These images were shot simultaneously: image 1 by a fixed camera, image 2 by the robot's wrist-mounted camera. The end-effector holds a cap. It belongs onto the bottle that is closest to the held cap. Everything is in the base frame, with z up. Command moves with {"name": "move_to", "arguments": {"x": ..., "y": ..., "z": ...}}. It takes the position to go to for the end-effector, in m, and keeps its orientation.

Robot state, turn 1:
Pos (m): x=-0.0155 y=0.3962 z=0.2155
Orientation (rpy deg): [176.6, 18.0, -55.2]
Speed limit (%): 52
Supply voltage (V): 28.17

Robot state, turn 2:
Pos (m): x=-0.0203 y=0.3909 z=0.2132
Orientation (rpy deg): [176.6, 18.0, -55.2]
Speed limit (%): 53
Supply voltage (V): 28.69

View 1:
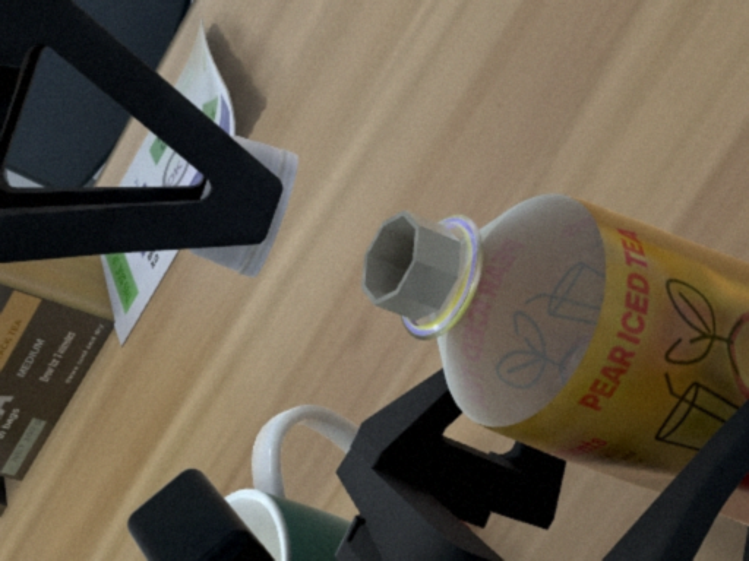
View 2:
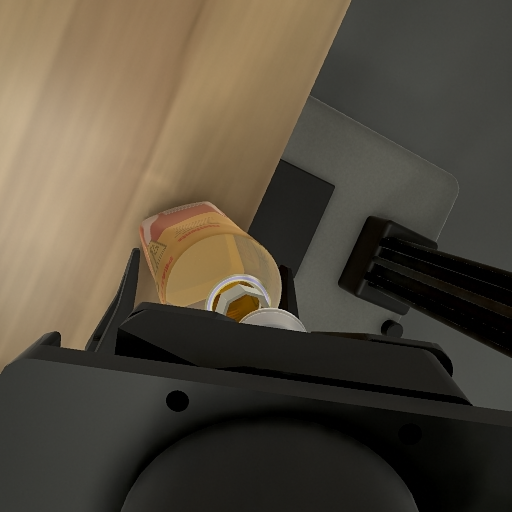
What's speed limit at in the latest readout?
53%
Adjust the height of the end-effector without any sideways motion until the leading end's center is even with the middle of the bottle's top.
{"name": "move_to", "arguments": {"x": -0.0203, "y": 0.3909, "z": 0.1810}}
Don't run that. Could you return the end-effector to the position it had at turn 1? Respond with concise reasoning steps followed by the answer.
Now at x=-0.0203 y=0.3909 z=0.2132
Move by x=0.0048 y=0.0053 z=0.0023
x: -0.0203 + 0.0048 = -0.0155
y: 0.3909 + 0.0053 = 0.3962
z: 0.2132 + 0.0023 = 0.2155
Answer: {"name": "move_to", "arguments": {"x": -0.0155, "y": 0.3962, "z": 0.2155}}
